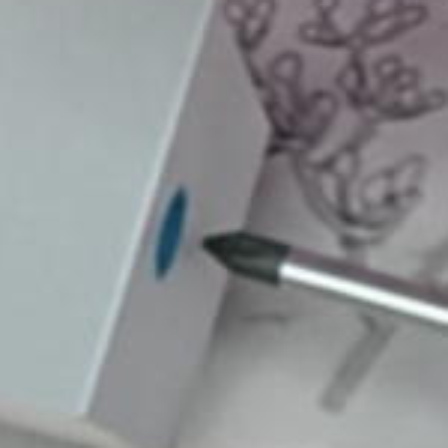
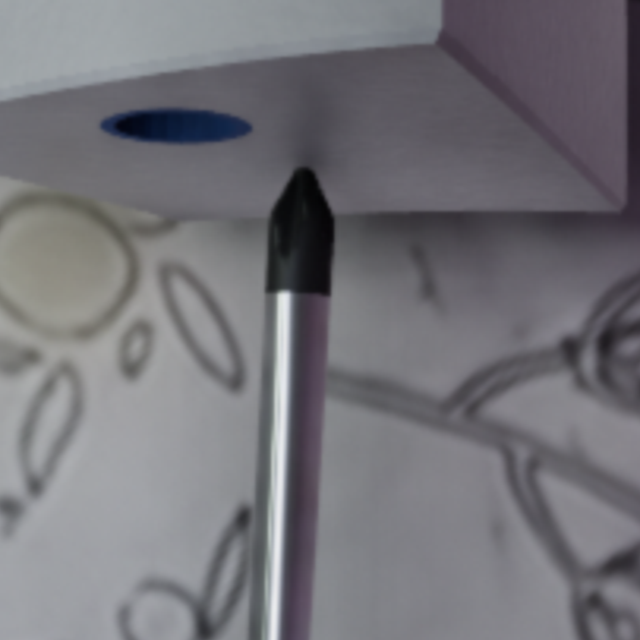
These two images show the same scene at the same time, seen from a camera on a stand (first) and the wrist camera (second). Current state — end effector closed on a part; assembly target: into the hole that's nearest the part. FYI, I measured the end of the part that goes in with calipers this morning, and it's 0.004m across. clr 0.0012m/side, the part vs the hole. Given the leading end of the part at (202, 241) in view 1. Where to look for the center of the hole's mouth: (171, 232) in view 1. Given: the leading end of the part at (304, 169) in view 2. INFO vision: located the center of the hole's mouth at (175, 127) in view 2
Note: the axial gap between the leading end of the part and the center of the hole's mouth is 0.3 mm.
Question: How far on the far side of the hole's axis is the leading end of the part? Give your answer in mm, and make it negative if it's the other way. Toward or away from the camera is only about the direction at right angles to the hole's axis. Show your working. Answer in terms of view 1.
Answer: View 1: leading end at (202, 241), hole at (171, 232)
View 2: leading end at (304, 169), hole at (175, 127)
Let g be the gap along the axis, d the offset away from view 1's camera, and s the offset downward in view 1
s ≈ 0.0 mm
In view 1 it looks 2.9 mm out along the axis: 0.97 g + 0.23 d = 2.9
In view 2 it looks 7.7 mm across the axis (right is positive): 0.68 d - 0.74 s = 7.7
Solving: g = 0.3 mm, d = 11.3 mm
=> 11.3
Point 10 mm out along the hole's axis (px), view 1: (288, 263)
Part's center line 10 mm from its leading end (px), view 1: (311, 274)
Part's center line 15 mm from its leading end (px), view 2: (291, 413)
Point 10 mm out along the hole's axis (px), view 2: (170, 310)
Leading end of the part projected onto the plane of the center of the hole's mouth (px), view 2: (304, 164)
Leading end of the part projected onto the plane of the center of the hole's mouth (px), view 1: (199, 240)
